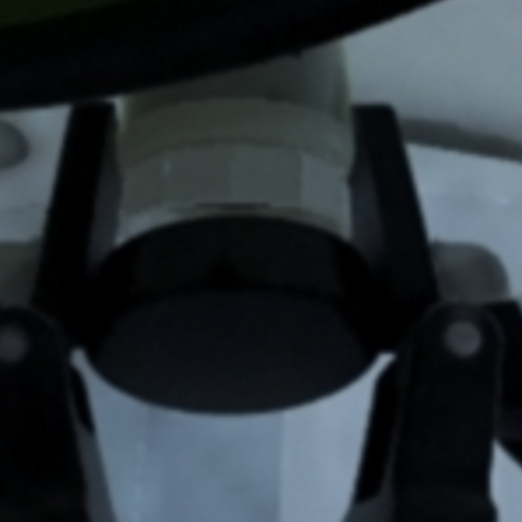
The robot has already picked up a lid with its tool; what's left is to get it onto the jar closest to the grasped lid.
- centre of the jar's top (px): (234,238)
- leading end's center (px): (232,300)
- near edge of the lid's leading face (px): (232,213)
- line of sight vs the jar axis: 73°
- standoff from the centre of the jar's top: 10.7 mm
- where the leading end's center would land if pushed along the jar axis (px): (234,237)
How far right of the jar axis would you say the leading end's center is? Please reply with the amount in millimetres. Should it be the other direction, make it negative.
-0.1
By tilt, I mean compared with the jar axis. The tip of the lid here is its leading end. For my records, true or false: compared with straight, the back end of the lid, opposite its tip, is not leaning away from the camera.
True
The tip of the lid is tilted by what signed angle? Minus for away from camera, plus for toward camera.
-20°
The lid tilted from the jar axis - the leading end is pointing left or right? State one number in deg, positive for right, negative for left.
-2
